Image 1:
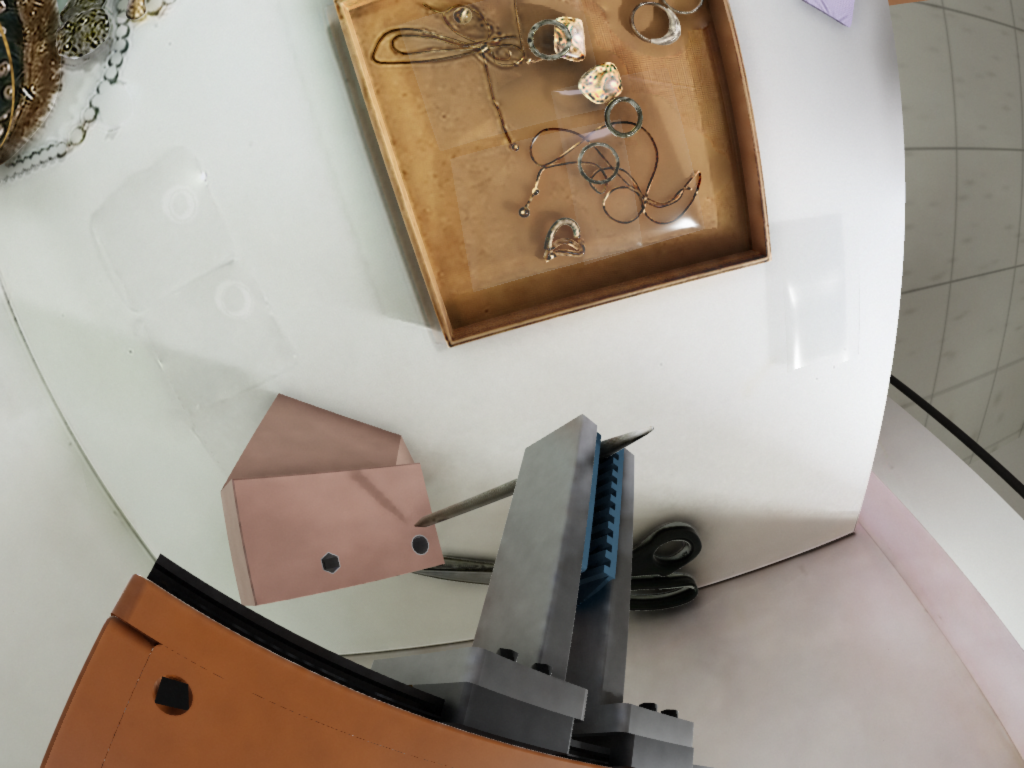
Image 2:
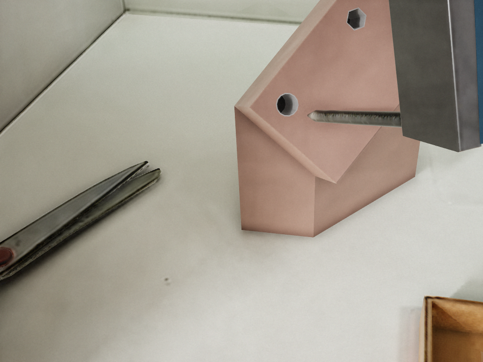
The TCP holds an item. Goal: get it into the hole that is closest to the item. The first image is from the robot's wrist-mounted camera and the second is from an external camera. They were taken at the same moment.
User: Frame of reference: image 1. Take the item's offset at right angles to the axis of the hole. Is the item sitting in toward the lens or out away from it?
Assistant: in
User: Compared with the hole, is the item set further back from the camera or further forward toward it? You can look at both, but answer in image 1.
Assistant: Further forward
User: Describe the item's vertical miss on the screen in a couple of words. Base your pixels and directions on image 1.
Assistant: Too far up
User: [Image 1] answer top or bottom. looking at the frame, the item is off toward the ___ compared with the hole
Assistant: top
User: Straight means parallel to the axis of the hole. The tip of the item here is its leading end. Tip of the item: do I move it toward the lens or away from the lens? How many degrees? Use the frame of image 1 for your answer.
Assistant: Toward the lens, 3°
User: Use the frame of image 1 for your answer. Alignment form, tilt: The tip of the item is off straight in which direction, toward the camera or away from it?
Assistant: The tip is off straight by 3° away from the camera.
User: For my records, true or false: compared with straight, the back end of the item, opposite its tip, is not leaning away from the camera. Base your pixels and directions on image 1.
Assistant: True
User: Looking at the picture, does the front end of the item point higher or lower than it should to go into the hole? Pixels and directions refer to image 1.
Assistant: lower
